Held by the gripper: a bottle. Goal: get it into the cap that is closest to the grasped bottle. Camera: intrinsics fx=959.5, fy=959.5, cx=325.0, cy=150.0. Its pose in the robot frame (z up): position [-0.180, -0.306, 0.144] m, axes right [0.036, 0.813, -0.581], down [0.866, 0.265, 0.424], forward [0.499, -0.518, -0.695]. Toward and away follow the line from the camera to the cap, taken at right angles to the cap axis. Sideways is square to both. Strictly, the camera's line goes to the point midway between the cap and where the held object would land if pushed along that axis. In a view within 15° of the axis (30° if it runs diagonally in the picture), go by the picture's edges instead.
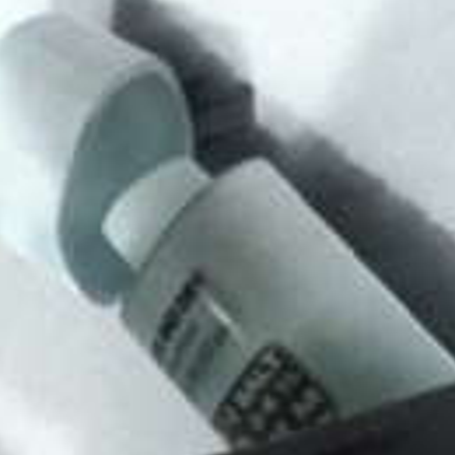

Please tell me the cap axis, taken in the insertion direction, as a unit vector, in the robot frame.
[-0.16, -0.99, 0.00]
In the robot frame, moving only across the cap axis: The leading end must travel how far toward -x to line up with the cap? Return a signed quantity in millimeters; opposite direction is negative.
-0.3
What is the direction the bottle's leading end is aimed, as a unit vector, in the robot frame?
[-0.46, -0.88, -0.10]
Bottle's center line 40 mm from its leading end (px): (318, 387)
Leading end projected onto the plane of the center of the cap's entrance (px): (131, 187)
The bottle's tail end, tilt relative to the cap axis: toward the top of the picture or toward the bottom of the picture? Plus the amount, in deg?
Down, 17°
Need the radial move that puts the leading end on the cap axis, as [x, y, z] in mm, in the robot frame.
[0.3, 0.0, 0.2]
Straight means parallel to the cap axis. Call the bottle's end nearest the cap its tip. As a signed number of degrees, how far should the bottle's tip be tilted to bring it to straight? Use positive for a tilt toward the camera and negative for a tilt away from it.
-10°
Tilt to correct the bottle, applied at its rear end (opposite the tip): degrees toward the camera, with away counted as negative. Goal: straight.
10°
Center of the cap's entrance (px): (130, 189)
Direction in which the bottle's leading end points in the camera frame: [-0.67, -0.68, 0.30]
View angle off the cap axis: 56°
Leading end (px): (149, 197)
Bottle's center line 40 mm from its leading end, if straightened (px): (358, 317)
